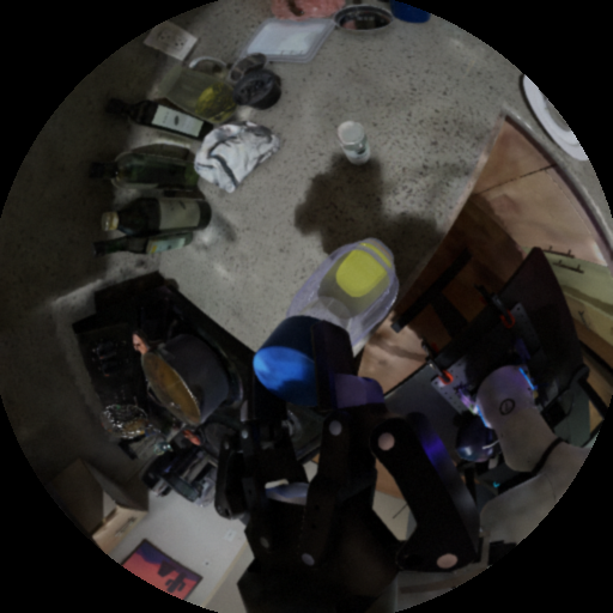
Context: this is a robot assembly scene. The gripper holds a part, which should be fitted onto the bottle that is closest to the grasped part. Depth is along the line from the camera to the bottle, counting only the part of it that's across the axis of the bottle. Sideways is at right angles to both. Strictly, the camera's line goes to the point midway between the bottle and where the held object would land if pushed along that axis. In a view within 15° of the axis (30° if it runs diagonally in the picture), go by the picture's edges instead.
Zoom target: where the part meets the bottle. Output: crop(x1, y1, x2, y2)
crop(270, 270, 400, 400)
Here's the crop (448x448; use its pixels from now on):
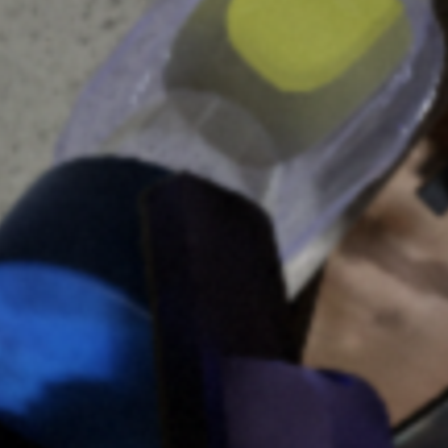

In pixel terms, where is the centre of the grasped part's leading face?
(136, 262)

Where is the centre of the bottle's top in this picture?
(162, 220)

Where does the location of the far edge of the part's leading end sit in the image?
(88, 328)

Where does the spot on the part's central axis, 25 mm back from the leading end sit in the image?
(75, 373)

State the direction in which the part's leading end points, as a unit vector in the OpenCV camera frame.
[0.35, -0.49, 0.80]

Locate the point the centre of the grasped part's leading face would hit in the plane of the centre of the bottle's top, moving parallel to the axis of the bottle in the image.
(170, 212)

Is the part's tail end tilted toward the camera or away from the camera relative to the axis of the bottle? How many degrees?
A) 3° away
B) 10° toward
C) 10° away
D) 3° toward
C

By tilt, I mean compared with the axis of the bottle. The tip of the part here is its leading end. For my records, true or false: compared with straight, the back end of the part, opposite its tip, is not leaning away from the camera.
False

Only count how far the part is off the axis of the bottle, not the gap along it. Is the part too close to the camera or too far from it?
Too close
